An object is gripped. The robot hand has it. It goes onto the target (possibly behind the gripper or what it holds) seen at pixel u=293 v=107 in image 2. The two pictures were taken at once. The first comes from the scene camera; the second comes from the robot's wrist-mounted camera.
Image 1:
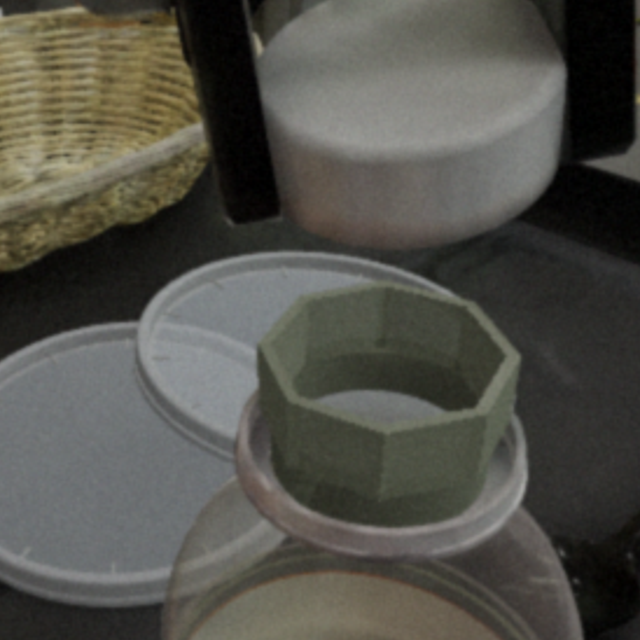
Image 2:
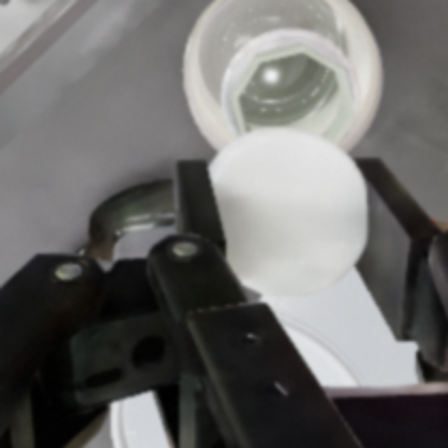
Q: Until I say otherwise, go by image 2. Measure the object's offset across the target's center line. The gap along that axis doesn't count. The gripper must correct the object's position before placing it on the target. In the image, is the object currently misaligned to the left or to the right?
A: To the left

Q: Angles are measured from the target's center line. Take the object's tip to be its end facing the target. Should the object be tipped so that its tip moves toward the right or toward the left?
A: Its tip should move toward the right.

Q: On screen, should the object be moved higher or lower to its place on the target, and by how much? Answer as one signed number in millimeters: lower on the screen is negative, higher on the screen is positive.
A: +19.4 mm

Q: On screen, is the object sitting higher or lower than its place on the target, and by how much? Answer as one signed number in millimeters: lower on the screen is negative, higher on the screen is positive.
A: -19.4 mm

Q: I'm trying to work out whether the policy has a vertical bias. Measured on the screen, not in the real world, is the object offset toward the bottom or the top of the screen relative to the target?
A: Bottom

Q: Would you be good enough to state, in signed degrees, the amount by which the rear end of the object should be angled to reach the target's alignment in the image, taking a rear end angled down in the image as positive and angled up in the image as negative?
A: +11°

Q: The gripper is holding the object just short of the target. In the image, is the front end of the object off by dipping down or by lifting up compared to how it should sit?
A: down
